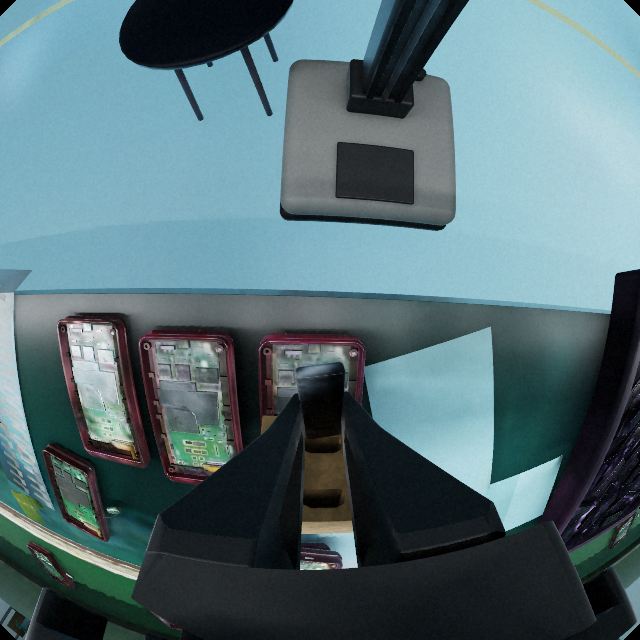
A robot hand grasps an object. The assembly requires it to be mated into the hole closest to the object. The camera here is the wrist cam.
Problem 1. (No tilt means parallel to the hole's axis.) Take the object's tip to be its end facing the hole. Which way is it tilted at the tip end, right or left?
right

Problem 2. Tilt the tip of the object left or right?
Left

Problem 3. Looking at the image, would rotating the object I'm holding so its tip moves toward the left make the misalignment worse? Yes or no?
No

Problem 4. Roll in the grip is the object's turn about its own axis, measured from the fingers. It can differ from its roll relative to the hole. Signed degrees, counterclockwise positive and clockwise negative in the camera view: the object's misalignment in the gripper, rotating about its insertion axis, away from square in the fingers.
7°

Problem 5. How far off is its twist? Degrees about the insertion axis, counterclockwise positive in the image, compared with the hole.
+7
